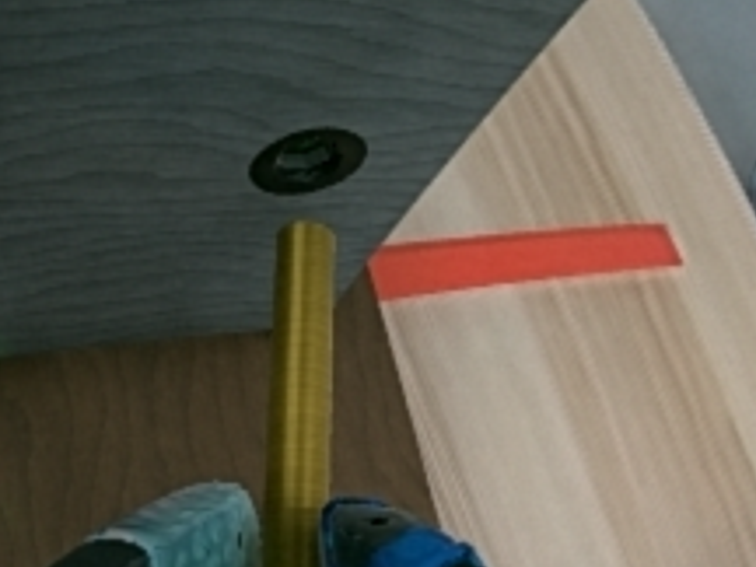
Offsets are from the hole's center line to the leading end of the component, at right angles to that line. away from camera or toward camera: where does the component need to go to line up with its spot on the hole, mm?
away from camera, 4.7 mm

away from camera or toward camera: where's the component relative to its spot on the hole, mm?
toward camera, 4.7 mm

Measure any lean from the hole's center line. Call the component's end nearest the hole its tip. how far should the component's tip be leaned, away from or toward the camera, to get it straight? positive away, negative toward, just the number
-7.9°

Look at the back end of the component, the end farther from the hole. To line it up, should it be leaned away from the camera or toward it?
Away

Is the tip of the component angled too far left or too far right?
Too far right

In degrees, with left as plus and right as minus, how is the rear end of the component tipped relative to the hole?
+12.5°

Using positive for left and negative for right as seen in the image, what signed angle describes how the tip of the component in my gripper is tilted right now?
-12.5°

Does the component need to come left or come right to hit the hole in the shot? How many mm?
Right, 2.9 mm

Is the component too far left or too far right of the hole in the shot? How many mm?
Left, 2.9 mm

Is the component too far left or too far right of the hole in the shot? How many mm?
Left, 2.9 mm
